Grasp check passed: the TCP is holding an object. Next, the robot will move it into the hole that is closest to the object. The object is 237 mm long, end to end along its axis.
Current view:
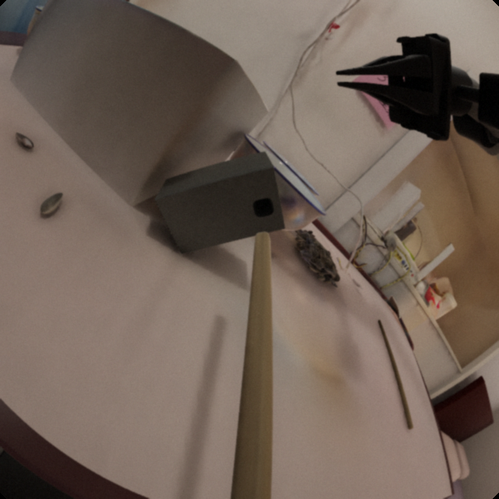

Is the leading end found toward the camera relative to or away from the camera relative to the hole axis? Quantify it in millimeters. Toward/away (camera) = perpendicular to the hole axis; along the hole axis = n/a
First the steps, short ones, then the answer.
Leading end at (262, 237), hole at (263, 207)
Gap along the axis ≈ 32.1 mm
Pushed straight in, it lands at (255, 205)
Its miss has a component of 3.8 px toward the camera
Scale that way ≈ 1.48 px/mm
Offset = 3.8 / 1.48 = 2.6 mm
=> 2.6 mm toward

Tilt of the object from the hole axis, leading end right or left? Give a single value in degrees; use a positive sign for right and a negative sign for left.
6

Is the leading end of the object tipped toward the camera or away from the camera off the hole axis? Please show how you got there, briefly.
If it were straight, the object would be seen about 36° from end-on
It's seen about 27° from end-on
Its rear end leans 36 - 27 = 9° toward the camera, so its leading end points away from the camera
=> away
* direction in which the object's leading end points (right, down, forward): [0.06, -0.50, 0.86]
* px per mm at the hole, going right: 1.7
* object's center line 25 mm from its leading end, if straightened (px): (270, 273)
